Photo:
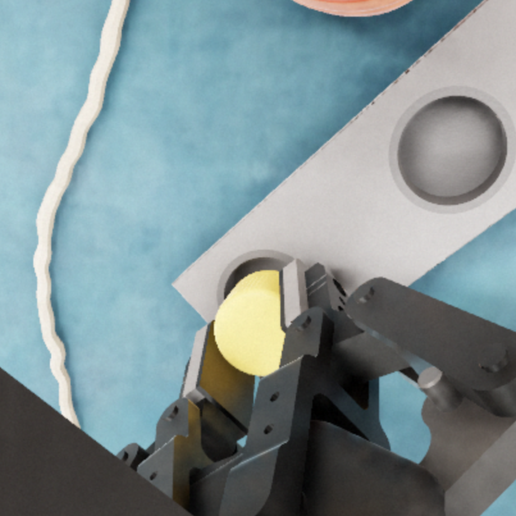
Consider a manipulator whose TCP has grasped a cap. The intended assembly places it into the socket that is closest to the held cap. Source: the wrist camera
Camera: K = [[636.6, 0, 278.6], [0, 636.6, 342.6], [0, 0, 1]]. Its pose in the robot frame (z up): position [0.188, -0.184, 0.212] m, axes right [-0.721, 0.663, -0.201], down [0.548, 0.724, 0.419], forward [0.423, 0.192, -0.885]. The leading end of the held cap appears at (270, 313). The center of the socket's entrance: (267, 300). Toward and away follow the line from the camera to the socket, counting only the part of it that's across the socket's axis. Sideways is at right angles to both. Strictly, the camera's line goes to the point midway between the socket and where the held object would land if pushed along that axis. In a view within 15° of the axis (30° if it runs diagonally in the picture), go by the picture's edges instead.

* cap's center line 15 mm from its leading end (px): (261, 328)
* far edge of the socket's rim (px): (247, 335)
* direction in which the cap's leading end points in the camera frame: [0.17, -0.36, 0.92]
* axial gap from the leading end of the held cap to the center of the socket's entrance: 0.30 cm
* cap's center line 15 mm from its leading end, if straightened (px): (260, 331)
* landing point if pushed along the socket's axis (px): (272, 309)
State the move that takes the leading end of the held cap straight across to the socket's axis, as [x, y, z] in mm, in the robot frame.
[-0.9, -3.5, 0.0]
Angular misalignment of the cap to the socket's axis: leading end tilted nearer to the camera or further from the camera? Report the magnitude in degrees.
4° further
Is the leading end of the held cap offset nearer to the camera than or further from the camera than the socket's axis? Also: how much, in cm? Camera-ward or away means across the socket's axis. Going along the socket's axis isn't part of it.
0.20 cm further
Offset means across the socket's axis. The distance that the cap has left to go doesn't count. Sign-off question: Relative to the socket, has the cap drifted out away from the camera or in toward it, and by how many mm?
Out away from the camera, 2.0 mm
